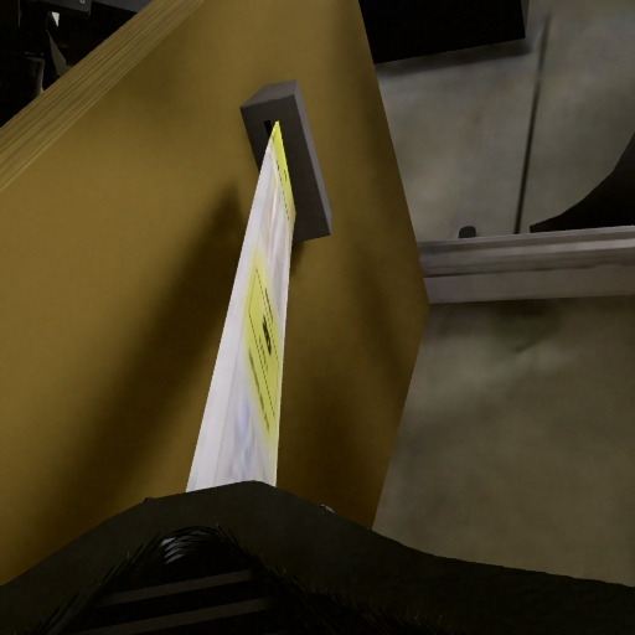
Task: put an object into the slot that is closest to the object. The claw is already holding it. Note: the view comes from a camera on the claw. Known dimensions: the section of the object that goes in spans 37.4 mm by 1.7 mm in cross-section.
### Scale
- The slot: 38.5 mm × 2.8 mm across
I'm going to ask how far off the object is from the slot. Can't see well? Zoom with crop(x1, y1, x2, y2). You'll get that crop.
crop(80, 60, 420, 400)
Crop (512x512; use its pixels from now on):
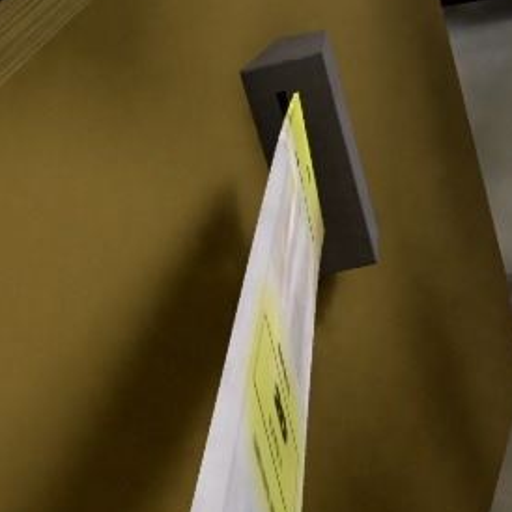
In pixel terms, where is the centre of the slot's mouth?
[299, 157]
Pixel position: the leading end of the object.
[309, 164]
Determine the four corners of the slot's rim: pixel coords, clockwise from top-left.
[275, 93], [285, 90], [321, 218], [312, 220]
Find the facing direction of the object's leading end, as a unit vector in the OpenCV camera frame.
[-0.01, -0.43, 0.90]
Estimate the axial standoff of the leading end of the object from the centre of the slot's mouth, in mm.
21.1
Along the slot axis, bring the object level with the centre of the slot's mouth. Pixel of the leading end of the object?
[314, 137]
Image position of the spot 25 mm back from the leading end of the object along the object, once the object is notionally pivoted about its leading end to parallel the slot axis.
[303, 201]
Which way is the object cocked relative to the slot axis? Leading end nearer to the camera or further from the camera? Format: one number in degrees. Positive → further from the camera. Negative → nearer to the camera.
7
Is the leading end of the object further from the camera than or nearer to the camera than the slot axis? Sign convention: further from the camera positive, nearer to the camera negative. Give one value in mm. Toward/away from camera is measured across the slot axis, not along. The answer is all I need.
-6.8
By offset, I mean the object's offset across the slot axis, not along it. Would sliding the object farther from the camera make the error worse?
No
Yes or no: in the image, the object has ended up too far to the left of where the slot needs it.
No
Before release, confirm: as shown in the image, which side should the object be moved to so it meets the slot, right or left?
Left
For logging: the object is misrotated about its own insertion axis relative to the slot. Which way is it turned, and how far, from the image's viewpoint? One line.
clockwise 4 degrees
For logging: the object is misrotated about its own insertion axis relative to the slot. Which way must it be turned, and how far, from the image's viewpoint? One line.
counterclockwise 4 degrees
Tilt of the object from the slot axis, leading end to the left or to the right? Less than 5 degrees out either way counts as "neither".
neither
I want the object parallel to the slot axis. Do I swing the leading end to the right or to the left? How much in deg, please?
1 degree right
